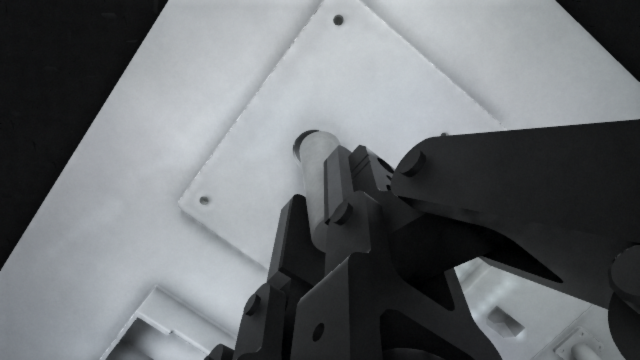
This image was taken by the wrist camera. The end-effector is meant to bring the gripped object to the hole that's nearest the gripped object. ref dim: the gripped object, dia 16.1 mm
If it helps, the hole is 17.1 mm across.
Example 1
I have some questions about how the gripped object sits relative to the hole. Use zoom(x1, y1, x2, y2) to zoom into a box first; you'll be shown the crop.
zoom(260, 110, 360, 210)
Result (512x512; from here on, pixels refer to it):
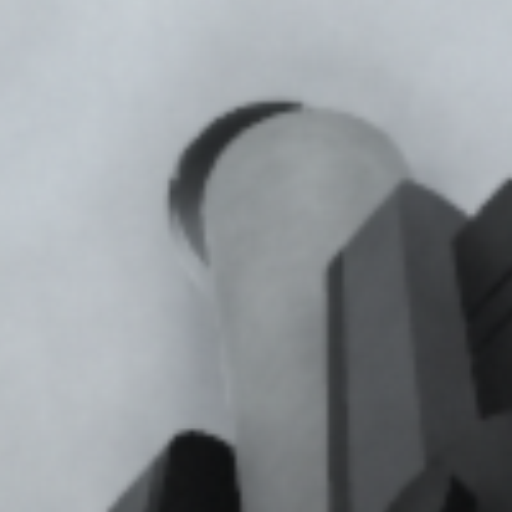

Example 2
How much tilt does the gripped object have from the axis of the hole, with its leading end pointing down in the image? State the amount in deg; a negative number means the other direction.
-18

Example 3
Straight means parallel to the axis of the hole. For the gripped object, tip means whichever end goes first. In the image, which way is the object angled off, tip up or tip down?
Tip up

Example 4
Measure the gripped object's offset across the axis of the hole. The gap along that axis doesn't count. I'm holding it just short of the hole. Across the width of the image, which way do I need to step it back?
To the left.

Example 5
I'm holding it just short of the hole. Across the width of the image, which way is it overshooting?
To the right.

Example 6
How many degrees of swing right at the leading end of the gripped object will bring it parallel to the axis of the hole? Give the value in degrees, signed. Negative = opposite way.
7

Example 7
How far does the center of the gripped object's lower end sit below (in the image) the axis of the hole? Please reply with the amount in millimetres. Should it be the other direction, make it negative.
-2.2

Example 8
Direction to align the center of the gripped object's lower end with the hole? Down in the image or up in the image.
Down
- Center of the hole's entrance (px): (276, 211)
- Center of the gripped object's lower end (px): (308, 202)
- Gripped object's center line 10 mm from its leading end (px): (323, 269)
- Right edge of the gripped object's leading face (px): (413, 196)
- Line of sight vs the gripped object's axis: 29 degrees
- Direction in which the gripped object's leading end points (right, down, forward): [-0.11, -0.55, 0.83]
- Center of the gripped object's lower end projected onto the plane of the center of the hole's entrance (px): (309, 184)
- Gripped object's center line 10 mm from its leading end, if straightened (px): (306, 228)
